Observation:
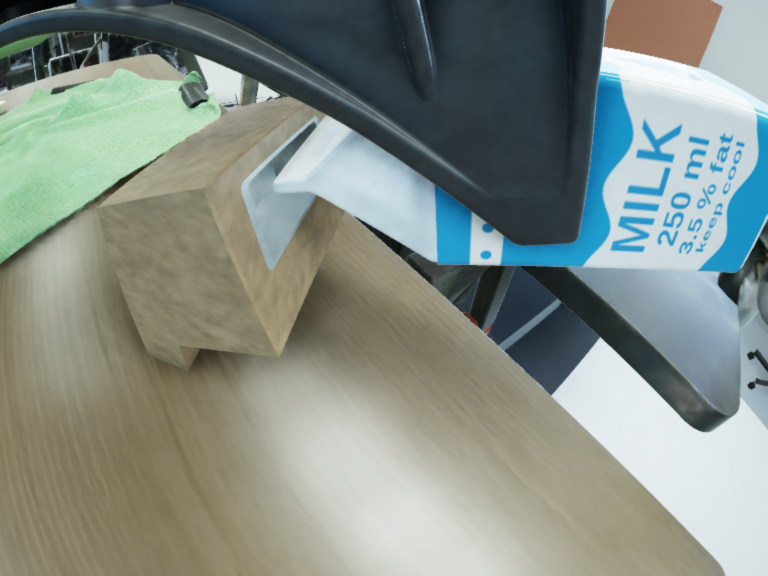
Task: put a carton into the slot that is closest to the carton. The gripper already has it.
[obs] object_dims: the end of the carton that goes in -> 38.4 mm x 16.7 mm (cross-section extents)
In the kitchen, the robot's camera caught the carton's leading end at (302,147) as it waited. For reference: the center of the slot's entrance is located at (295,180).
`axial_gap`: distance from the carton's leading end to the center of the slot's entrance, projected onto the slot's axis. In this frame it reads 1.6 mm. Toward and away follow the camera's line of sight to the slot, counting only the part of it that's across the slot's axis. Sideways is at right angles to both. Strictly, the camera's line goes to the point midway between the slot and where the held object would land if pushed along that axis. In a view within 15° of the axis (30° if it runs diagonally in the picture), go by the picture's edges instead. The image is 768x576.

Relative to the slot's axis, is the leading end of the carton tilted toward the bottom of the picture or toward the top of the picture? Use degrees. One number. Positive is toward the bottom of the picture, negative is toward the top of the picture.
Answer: -0.3
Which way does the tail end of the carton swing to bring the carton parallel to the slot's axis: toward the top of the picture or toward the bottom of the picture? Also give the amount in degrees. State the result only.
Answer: up, 0.3°
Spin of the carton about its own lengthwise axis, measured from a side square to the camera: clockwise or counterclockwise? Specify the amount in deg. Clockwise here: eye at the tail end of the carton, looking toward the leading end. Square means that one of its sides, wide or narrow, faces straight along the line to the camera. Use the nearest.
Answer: counterclockwise, 22.5°
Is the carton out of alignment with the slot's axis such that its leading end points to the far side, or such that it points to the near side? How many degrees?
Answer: near side, 1.1°
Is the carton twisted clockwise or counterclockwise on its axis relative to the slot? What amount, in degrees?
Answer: counterclockwise, 3.5°
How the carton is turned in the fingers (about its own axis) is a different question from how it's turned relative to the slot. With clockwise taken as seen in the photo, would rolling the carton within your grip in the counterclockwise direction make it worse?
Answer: Yes
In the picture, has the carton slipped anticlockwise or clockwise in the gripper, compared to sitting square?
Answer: anticlockwise
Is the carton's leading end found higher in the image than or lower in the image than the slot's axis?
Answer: higher
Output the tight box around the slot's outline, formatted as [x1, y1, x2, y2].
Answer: [245, 118, 327, 263]
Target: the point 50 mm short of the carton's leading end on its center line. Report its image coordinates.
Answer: (528,139)
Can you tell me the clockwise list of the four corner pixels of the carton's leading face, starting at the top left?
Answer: (323,113), (325,124), (274,195), (270,181)
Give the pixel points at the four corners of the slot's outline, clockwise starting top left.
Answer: (245,185), (314,118), (327,177), (273,263)
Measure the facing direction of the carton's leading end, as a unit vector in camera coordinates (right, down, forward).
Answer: [-0.98, -0.01, 0.18]
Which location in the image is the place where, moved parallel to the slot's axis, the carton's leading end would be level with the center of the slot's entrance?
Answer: (296,147)
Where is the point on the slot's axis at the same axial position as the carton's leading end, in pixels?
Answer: (302,180)
